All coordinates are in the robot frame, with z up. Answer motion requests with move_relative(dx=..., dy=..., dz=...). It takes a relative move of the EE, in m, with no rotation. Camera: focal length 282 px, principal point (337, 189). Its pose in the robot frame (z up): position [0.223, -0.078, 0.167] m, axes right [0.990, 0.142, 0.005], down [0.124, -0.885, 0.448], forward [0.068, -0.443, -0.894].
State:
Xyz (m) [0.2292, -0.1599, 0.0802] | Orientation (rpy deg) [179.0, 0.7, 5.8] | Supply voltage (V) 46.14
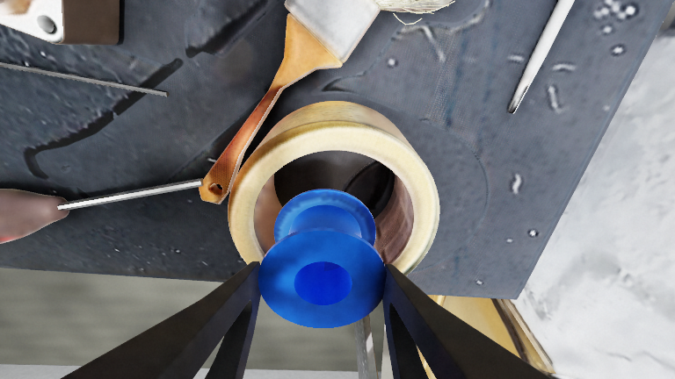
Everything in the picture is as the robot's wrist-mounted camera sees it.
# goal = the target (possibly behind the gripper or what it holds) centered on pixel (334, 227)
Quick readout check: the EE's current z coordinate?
0.0802 m
